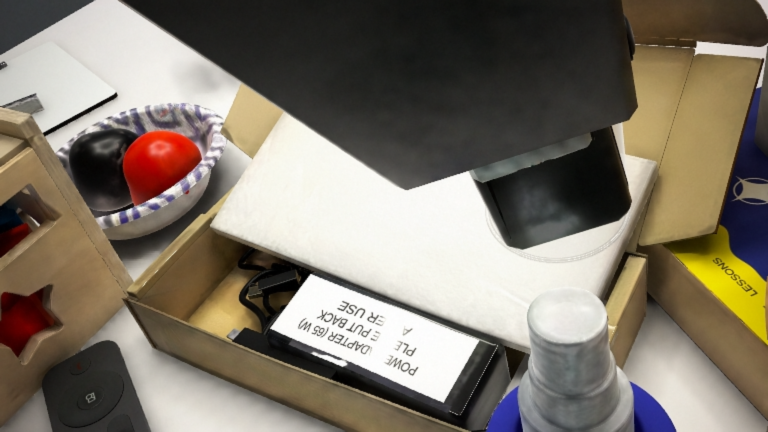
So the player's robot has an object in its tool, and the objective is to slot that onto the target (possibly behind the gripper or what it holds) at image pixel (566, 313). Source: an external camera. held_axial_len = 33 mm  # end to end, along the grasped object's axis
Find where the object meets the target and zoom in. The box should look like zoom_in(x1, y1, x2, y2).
zoom_in(390, 82, 740, 432)
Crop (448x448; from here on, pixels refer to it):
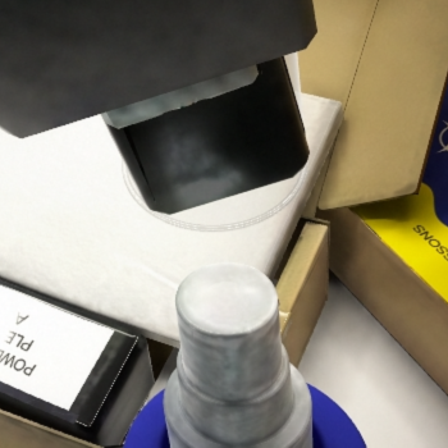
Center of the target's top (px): [225, 296]
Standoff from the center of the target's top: 33 mm
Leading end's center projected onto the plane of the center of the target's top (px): [225, 304]
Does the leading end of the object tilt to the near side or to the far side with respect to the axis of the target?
Far side
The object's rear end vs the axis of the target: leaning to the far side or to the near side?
Near side
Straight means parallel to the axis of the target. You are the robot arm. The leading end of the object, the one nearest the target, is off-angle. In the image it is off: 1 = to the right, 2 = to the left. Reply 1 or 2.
2
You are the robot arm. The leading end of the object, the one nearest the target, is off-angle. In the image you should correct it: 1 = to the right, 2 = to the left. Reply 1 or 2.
1
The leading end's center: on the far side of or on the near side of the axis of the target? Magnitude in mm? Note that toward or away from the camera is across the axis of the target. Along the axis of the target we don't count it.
2 mm to the near side
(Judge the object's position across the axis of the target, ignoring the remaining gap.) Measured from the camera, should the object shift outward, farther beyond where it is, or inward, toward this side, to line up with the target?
Outward
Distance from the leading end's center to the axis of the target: 2 mm
